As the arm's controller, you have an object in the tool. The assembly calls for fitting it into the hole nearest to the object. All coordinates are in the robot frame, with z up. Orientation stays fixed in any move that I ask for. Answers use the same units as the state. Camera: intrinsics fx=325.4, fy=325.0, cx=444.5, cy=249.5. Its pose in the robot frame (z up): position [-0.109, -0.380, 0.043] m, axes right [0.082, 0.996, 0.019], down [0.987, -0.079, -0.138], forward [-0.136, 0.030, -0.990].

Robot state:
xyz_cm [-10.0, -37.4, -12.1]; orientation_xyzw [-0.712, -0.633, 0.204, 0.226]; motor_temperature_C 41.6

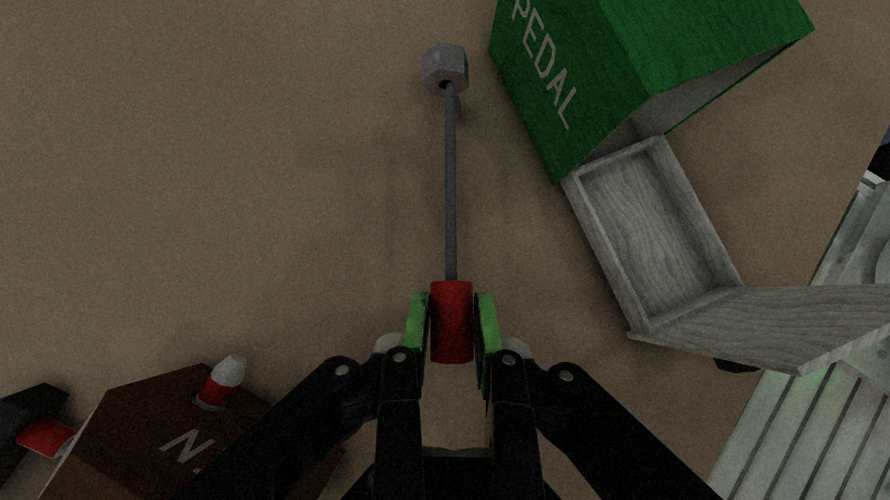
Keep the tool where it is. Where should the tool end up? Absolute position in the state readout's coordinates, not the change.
[-10.0, -37.4, -12.1]
